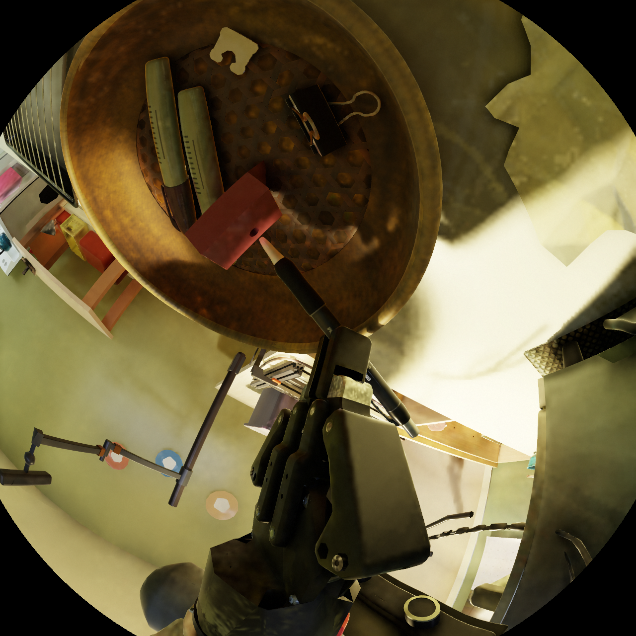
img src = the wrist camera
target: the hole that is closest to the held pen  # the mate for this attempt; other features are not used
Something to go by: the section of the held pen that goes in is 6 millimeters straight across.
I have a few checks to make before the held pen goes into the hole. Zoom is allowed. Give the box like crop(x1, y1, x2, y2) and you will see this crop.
crop(220, 190, 320, 290)
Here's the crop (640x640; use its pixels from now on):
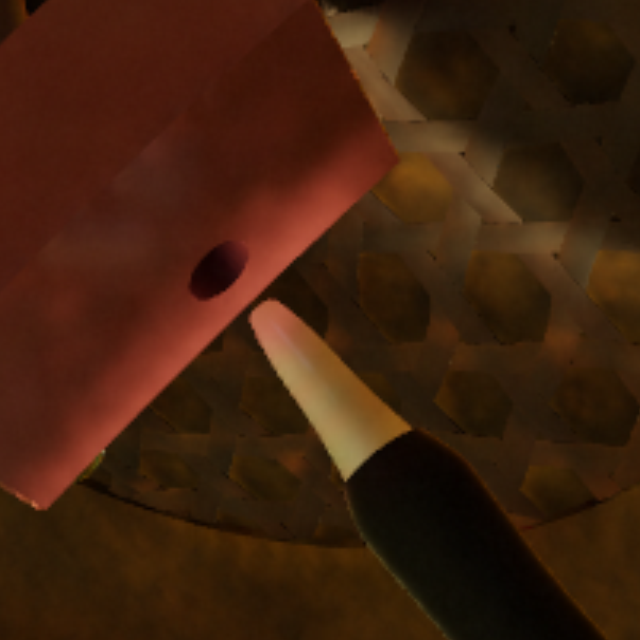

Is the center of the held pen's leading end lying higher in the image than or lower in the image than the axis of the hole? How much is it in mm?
Higher, 0.1 mm

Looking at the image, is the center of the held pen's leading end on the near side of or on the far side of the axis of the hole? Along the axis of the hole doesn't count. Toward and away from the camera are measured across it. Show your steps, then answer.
Leading end at [261, 309], hole at [219, 270]
Gap along the axis ≈ 7.3 mm
Pushed straight in, it lands at [210, 260]
Its miss has a component of 12.8 px to the near side
Scale that way ≈ 6.03 px/mm
Offset = 12.8 / 6.03 = 2.1 mm
Answer: Near side

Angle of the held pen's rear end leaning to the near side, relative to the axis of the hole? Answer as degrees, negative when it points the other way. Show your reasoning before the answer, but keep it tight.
If it were straight, the held pen would be seen about 59° from end-on
It's seen about 70° from end-on
Its rear end leans 70 - 59 = 11° to the far side, so its leading end points to the near side
Answer: -11

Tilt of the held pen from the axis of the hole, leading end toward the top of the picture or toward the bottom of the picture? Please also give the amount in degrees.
Up, 7°

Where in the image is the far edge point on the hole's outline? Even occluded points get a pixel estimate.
[233, 283]

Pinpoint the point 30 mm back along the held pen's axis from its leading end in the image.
[476, 576]

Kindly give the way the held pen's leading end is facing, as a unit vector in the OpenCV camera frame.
[-0.62, -0.78, -0.04]

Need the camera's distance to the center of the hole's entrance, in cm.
14.6 cm

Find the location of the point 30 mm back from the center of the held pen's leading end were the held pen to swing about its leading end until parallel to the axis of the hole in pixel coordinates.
[497, 535]
